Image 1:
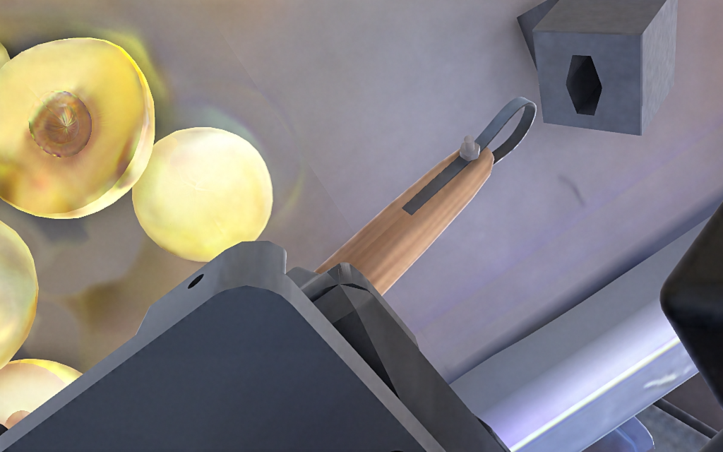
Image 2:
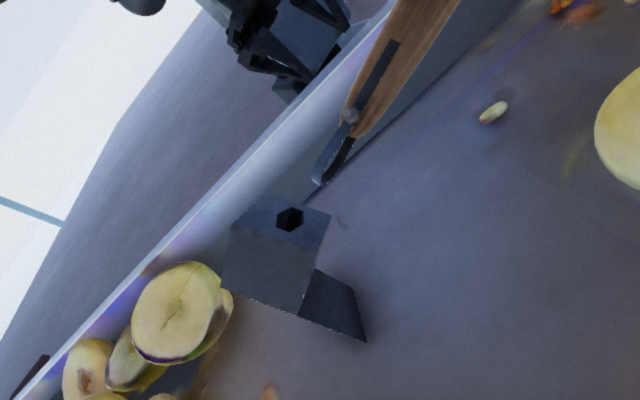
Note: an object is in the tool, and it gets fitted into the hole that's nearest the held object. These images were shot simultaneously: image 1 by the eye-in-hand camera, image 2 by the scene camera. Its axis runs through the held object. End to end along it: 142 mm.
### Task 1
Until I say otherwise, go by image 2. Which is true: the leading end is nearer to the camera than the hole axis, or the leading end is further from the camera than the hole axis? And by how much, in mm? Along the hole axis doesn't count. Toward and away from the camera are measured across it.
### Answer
nearer, 6 mm

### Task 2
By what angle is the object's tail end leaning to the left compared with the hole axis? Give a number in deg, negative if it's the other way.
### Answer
-14

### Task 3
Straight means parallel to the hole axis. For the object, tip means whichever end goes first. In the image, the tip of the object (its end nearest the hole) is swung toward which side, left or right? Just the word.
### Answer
left

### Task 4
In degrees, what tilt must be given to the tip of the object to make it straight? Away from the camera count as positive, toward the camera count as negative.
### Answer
+5°

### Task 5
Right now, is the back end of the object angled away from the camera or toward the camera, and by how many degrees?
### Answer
Away from the camera, 5 degrees

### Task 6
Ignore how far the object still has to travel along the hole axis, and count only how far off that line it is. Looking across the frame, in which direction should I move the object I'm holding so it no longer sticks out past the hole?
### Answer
To the left.

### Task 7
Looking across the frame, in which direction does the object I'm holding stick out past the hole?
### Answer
To the right.
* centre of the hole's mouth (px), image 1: [583, 86]
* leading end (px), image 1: [531, 107]
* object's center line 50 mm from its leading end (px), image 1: [427, 207]
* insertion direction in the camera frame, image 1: [0.59, -0.66, 0.47]
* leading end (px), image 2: [317, 183]
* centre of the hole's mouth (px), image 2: [290, 218]
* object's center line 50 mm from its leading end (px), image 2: [386, 69]
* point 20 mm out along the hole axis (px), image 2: [301, 178]
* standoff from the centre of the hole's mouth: 22 mm
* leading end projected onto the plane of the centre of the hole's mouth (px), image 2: [304, 229]
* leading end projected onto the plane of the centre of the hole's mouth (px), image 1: [560, 71]

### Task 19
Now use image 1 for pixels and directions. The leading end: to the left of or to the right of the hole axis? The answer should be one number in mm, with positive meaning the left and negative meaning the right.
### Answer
9

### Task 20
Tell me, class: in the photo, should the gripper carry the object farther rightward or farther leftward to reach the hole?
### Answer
It should carry it farther rightward.
